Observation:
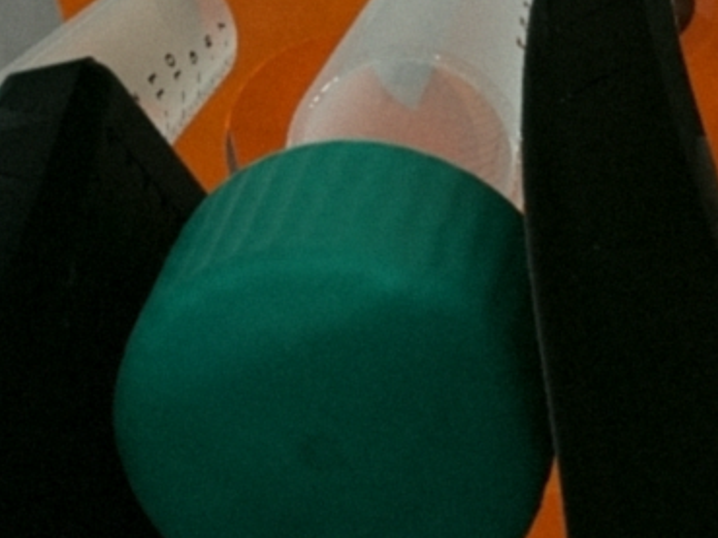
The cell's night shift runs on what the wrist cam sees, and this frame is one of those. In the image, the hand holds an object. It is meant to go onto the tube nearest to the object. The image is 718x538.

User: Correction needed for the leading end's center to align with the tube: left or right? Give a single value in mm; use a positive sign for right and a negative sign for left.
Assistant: -0.9
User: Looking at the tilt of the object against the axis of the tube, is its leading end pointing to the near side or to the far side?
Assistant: Near side
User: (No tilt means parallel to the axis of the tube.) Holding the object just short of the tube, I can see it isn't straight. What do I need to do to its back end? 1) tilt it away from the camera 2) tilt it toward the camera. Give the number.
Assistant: 2
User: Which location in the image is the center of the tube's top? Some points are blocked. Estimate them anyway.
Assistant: (405,165)
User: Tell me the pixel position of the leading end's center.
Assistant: (365,331)
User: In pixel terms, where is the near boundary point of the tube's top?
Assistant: (444,51)
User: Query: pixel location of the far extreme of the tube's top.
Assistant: (369,271)
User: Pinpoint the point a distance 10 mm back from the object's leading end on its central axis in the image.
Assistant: (326,439)
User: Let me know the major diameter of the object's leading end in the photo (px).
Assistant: 417 px
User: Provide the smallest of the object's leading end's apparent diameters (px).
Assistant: 356 px
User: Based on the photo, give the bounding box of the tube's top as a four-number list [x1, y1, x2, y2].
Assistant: [284, 48, 526, 277]
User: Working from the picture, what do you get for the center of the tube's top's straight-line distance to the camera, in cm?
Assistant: 9.4 cm
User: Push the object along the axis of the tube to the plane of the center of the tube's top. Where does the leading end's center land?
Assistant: (418,170)
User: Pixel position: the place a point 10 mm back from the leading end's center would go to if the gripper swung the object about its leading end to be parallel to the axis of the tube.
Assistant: (332,430)
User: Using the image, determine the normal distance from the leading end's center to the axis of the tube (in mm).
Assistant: 0.9 mm
